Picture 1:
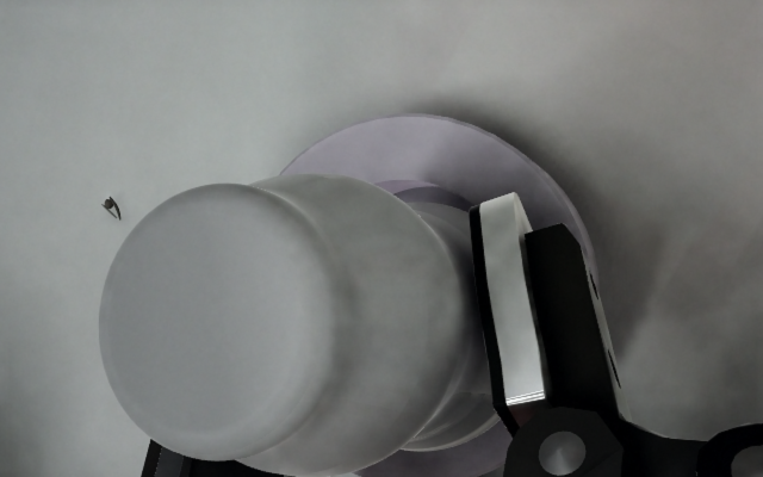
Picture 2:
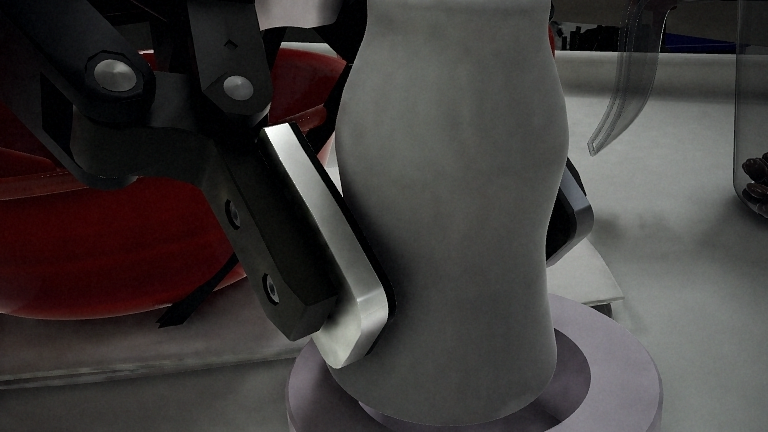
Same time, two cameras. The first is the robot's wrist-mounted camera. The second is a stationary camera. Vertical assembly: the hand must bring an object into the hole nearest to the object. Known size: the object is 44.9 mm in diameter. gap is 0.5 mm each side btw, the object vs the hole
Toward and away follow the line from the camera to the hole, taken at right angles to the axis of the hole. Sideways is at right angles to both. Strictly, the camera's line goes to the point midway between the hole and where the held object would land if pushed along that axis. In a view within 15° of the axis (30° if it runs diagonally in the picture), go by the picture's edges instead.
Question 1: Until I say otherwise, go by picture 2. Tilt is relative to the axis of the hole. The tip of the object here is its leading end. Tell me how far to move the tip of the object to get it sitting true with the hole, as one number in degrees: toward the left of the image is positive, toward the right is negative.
-5.1°
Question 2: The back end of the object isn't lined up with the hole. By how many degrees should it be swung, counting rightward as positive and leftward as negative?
-5.1°
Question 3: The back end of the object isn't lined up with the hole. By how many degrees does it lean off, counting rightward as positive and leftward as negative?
+5.1°
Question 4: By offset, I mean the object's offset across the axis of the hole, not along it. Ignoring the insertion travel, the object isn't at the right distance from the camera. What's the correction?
Bring it closer to the camera.
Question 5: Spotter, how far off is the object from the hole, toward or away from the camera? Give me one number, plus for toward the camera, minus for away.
-2 mm
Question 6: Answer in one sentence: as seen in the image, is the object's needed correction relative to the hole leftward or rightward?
Its needed correction is rightward.
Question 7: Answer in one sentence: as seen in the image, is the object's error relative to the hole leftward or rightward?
Its error is leftward.
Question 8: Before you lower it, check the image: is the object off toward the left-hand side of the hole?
Yes
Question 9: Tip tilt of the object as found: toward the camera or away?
As found, the tip is tilted 5.4° away from the camera.
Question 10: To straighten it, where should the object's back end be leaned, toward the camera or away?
It should be leaned away from the camera.
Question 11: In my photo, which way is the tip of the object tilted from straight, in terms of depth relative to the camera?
Away from the camera
